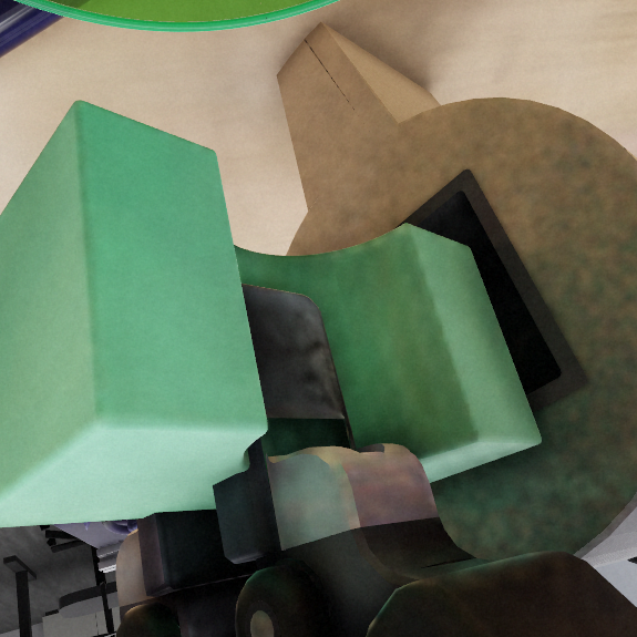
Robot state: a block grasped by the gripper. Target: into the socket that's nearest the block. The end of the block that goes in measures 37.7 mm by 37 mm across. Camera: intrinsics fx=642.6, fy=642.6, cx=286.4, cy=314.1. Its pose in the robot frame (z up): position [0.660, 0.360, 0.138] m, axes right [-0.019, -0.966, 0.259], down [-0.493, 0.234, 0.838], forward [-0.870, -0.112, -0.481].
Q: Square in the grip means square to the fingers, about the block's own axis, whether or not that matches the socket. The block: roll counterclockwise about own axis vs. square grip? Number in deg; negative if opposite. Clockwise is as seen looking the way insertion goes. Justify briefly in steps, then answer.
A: Across its leading end, its midline runs from [393, 292] to [449, 476]
Square in the fingers, that would run from [394, 292] to [449, 477]
So it's rolled about 0°
Answer: 0

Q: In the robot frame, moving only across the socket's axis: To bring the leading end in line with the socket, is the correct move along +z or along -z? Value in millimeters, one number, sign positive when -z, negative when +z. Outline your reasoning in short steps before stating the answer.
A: Move toward the bottom of the picture ≈ -8.4 mm, along [-0.46, 0.41, 0.79]
Move to the far side ≈ 3.4 mm, along [-0.59, 0.52, -0.61]
z: -8.4 × 0.79 + 3.4 × -0.61 = -8.7 mm
Answer: 8.7

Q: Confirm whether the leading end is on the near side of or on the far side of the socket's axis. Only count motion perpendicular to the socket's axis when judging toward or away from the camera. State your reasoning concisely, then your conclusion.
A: Leading end at [420, 378], socket at [420, 334]
Gap along the axis ≈ 2.2 mm
Pushed straight in, it lands at [427, 379]
Its miss has a component of 14.5 px to the near side
Scale that way ≈ 4.33 px/mm
Offset = 14.5 / 4.33 = 3.3 mm
Answer: near side

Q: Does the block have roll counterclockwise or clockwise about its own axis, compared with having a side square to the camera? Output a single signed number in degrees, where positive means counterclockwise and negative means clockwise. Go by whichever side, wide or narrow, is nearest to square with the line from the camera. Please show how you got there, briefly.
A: Across its leading end, its midline runs from [393, 292] to [449, 476]
Square to the camera, that would run from [431, 281] to [408, 478]
So it's rolled about 28° counterclockwise
Answer: 28

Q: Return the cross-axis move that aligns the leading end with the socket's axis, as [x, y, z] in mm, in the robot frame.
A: [1.9, -1.7, -8.7]

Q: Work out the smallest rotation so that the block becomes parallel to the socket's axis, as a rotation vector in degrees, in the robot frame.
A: [0, 0, -1]

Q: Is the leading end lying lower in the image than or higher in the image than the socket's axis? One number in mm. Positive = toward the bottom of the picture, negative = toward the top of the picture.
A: 8.4

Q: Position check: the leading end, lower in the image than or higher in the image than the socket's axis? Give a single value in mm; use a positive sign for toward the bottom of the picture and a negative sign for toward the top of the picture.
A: 8.4

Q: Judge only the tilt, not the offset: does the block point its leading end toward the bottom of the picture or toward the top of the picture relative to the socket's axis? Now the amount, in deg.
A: 0°

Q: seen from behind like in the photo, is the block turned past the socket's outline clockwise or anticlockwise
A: clockwise

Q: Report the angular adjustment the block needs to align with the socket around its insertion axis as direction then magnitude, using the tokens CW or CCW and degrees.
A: CCW 6

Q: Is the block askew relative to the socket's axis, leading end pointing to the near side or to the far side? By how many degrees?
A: 1° to the near side

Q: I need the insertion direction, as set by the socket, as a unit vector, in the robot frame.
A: [-0.67, -0.75, 0.00]
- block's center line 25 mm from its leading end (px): [325, 366]
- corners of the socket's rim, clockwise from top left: [319, 305], [461, 187], [563, 374], [380, 476]
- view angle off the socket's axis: 37°
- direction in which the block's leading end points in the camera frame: [0.74, 0.15, 0.65]
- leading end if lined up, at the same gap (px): [413, 332]
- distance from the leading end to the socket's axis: 9.0 mm
